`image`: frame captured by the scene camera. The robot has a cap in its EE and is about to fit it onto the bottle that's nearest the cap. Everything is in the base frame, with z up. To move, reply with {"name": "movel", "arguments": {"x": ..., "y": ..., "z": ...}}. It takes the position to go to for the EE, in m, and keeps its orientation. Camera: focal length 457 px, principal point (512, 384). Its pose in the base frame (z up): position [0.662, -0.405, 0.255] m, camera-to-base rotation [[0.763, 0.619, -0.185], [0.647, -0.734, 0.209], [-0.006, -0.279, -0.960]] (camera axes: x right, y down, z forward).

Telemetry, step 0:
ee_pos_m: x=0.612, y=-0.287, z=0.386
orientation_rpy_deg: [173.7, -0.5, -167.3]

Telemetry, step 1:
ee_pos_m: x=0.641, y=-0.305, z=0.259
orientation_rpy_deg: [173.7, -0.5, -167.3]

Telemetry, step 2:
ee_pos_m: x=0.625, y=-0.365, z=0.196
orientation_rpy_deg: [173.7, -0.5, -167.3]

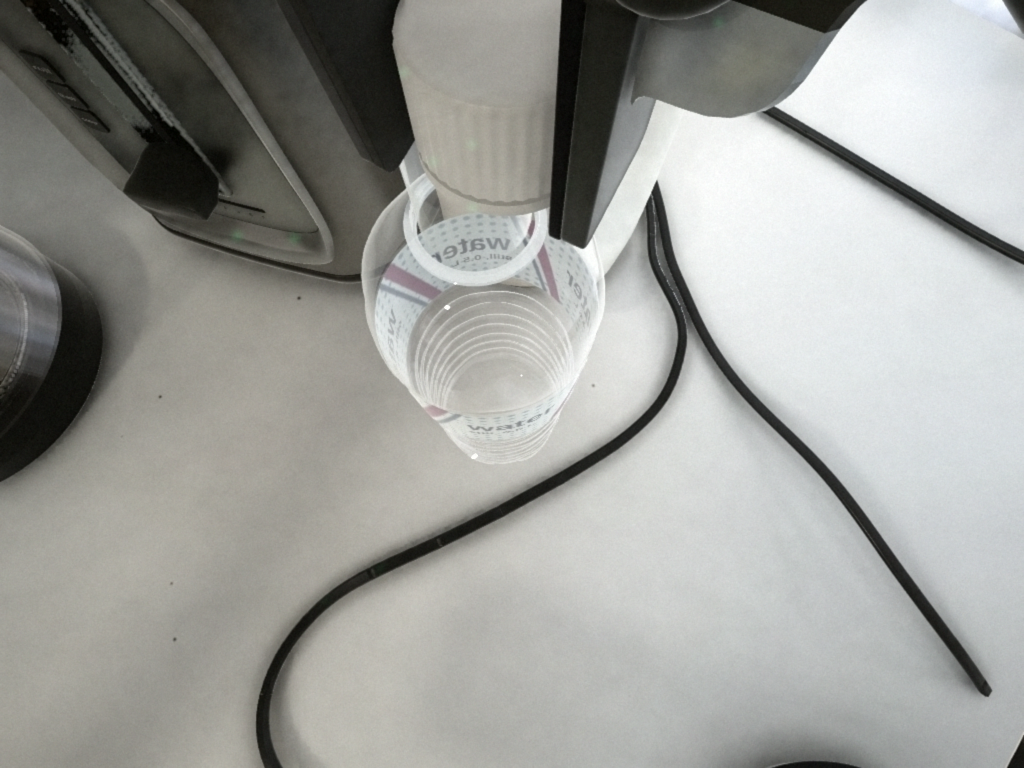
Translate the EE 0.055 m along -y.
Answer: {"name": "movel", "arguments": {"x": 0.625, "y": -0.420, "z": 0.196}}

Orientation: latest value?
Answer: [173.7, -0.5, -167.3]

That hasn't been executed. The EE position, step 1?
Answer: x=0.641, y=-0.305, z=0.259

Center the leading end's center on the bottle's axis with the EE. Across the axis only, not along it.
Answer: {"name": "movel", "arguments": {"x": 0.620, "y": -0.369, "z": 0.196}}
